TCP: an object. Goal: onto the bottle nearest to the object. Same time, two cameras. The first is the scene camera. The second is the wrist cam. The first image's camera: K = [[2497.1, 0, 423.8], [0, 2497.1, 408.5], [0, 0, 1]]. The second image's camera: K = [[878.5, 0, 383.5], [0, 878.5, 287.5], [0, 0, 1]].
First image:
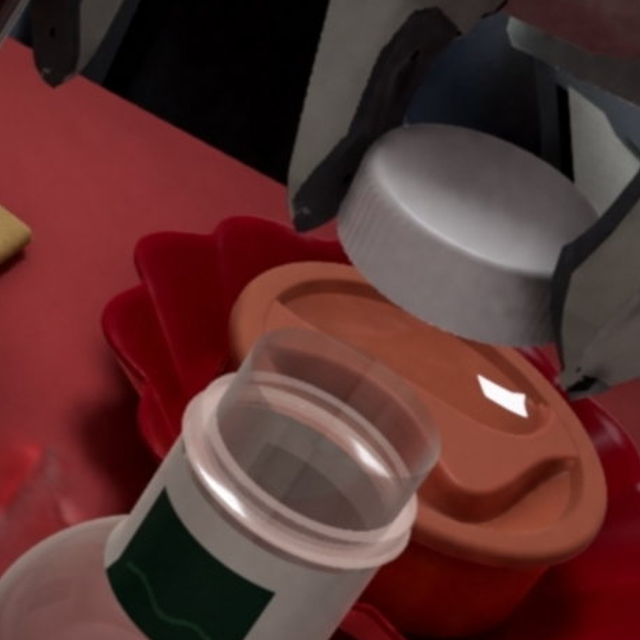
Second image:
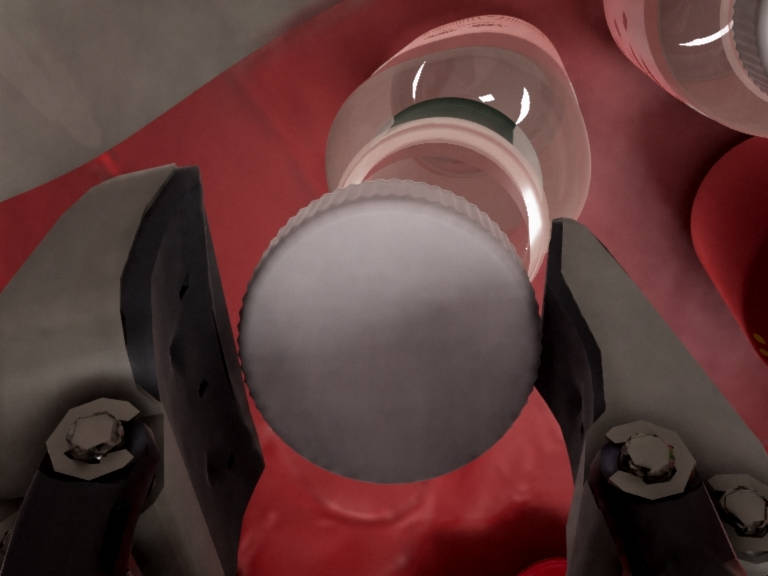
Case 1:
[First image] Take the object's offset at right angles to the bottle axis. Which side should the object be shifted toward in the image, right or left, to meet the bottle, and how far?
Left, 2.8 mm
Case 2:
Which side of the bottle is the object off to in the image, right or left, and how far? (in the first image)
Right, 2.8 mm
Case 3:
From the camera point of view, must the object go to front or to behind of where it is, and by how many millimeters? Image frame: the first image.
To behind, 0.9 mm
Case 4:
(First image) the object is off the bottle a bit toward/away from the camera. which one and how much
toward, 0.9 mm
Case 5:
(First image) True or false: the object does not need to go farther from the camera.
False
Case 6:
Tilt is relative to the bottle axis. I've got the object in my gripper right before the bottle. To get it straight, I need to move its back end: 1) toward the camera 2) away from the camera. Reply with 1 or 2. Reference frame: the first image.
2
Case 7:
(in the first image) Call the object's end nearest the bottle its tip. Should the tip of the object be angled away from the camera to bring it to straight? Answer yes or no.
no
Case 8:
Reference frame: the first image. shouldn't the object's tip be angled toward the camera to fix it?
yes
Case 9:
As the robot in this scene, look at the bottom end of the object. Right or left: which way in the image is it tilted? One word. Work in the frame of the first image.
right
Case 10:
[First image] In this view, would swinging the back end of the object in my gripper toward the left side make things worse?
Yes
